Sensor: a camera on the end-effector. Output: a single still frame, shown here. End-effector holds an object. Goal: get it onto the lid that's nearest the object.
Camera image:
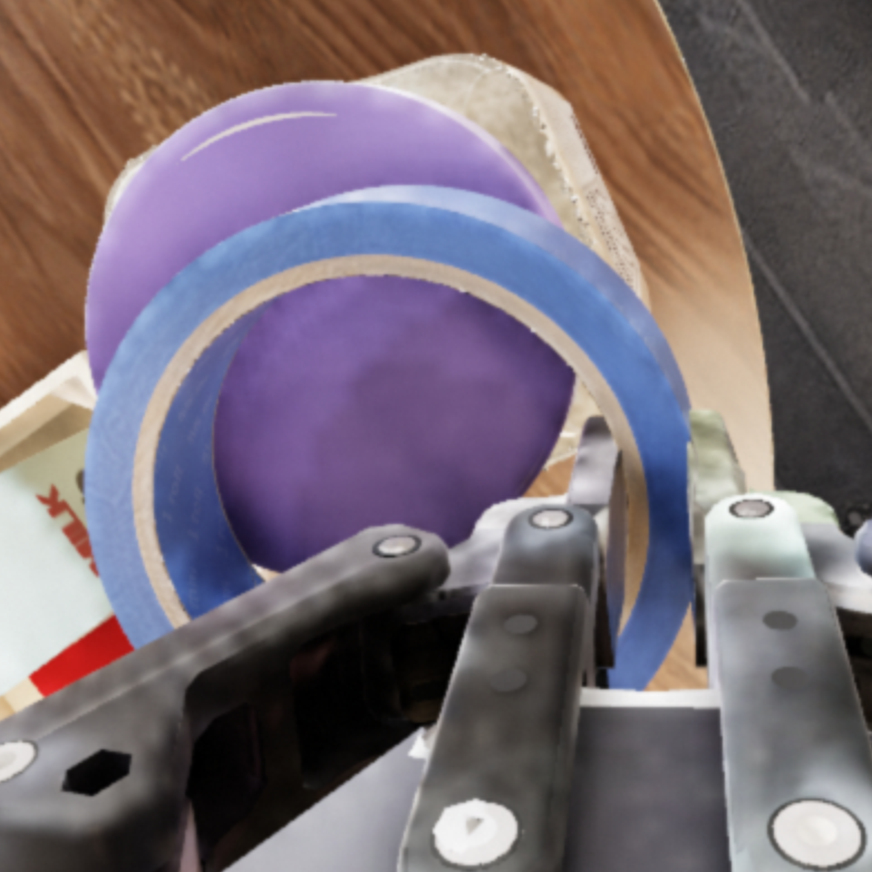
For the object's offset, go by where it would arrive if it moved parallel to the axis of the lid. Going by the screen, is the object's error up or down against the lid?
The error is down on the screen.

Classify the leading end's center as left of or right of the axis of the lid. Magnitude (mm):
18.6 mm right

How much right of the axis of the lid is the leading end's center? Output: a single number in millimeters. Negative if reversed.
18.6
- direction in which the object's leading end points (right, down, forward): [0.09, -0.16, 0.98]
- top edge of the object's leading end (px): (411, 184)
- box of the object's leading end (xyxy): [153, 184, 698, 714]

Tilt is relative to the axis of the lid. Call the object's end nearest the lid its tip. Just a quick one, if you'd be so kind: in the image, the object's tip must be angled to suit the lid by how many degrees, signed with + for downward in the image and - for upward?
+4°
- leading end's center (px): (419, 461)
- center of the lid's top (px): (326, 338)
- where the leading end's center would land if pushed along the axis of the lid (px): (427, 450)
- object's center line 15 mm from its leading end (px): (398, 493)
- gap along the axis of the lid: 6.9 mm
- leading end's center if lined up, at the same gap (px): (314, 345)
